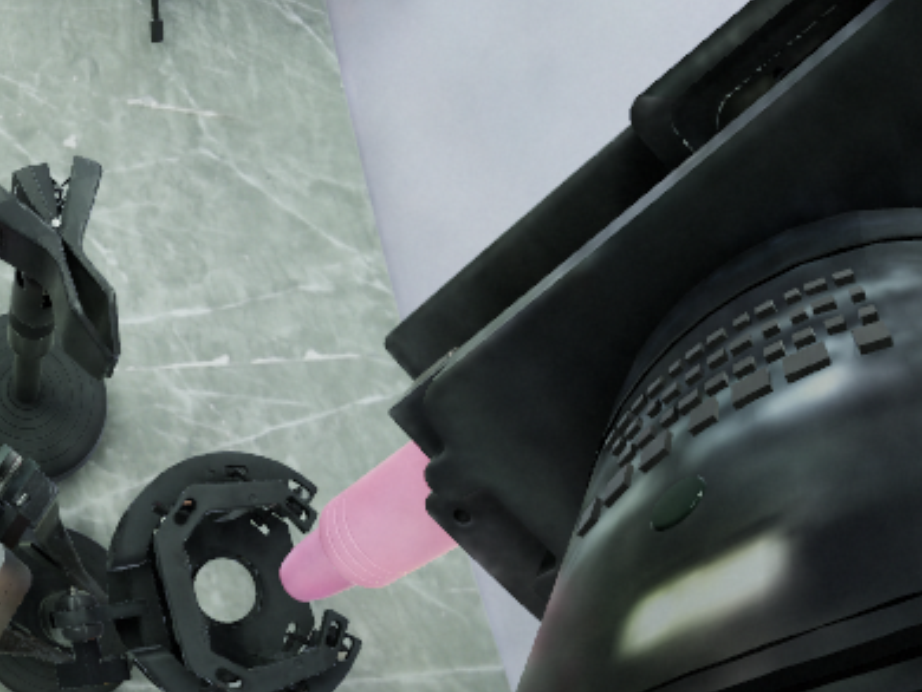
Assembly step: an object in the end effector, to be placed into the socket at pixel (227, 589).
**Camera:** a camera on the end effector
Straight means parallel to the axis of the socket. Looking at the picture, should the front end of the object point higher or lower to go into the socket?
higher

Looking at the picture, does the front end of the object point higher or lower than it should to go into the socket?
lower

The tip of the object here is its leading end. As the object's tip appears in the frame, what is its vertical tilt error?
Tip tilted down

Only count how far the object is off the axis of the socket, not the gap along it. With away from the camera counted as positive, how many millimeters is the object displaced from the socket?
8.9 mm

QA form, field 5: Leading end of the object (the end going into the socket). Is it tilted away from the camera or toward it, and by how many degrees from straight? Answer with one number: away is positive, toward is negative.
-15°

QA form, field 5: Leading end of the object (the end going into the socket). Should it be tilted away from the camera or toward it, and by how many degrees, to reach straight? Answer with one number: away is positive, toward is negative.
15°
